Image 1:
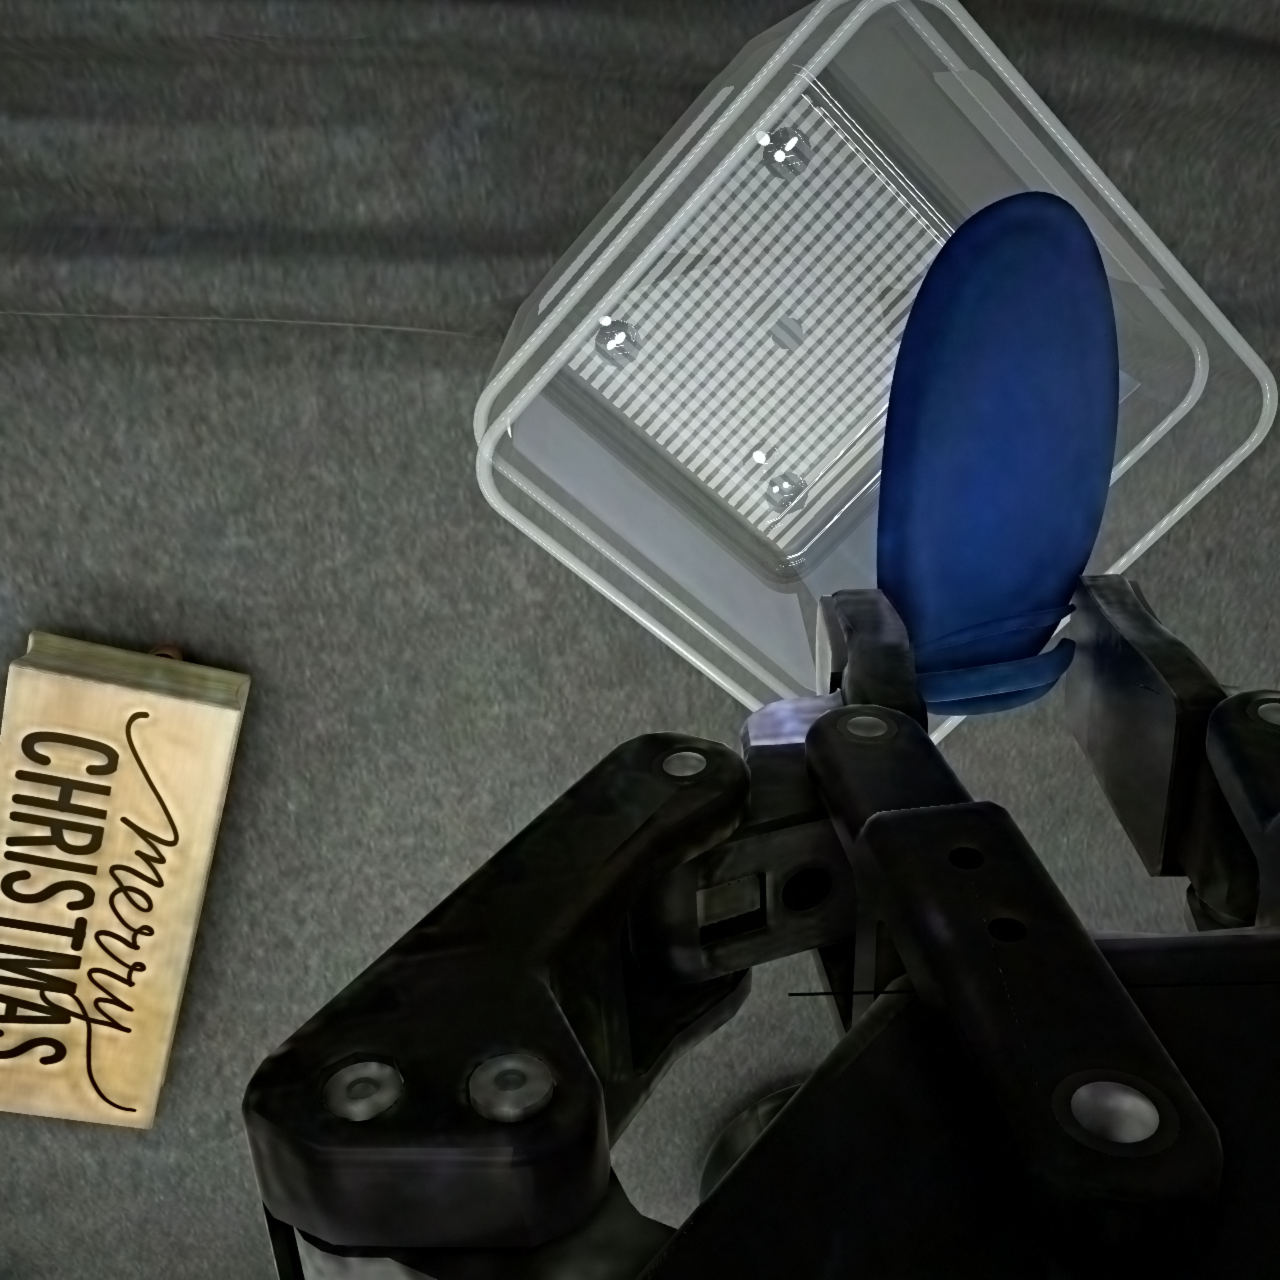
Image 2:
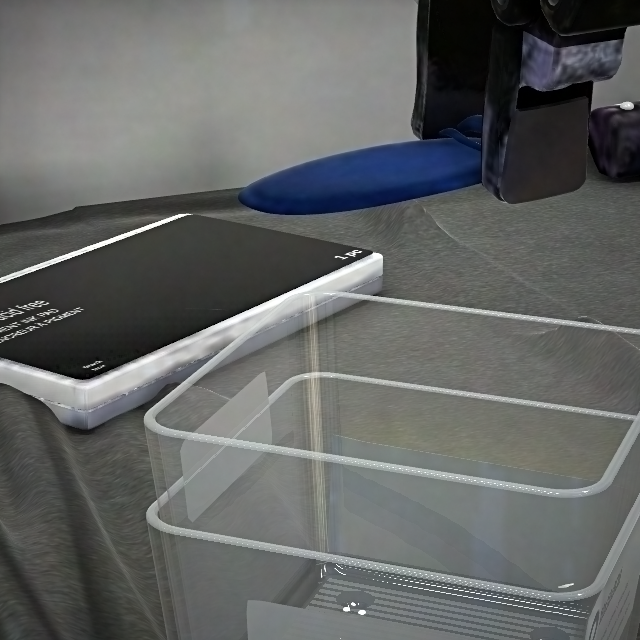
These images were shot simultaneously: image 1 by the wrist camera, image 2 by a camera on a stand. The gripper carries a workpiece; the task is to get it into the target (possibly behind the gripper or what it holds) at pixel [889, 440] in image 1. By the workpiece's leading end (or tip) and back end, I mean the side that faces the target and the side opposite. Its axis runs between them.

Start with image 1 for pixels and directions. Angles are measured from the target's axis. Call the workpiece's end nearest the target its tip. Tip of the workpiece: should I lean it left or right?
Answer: Left.
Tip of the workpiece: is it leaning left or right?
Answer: Right.
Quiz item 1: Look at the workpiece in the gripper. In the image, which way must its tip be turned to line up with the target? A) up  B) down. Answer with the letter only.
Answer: A
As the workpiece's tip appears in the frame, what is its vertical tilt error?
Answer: Tip tilted down
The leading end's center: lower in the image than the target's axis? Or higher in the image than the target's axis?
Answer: higher
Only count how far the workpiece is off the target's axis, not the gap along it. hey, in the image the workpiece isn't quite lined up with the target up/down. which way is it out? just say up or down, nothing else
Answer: up
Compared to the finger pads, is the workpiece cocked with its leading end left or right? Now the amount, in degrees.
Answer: left, 1.6°
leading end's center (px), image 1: (995, 468)
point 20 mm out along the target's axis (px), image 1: (928, 481)
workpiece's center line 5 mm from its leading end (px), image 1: (1005, 477)
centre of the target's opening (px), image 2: (427, 377)
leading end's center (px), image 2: (387, 175)
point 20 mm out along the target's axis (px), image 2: (430, 292)
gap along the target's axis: 48.4 mm
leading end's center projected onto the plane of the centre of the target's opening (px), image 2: (383, 387)
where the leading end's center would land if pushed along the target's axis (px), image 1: (883, 368)
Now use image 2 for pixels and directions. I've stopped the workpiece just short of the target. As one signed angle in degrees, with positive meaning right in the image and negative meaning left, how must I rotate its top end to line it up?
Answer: 2.9°
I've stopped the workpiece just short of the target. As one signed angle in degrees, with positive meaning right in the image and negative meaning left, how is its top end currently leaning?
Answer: -2.9°
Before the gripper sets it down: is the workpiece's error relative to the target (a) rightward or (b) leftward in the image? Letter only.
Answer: b
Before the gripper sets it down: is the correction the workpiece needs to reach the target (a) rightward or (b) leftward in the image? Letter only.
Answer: a
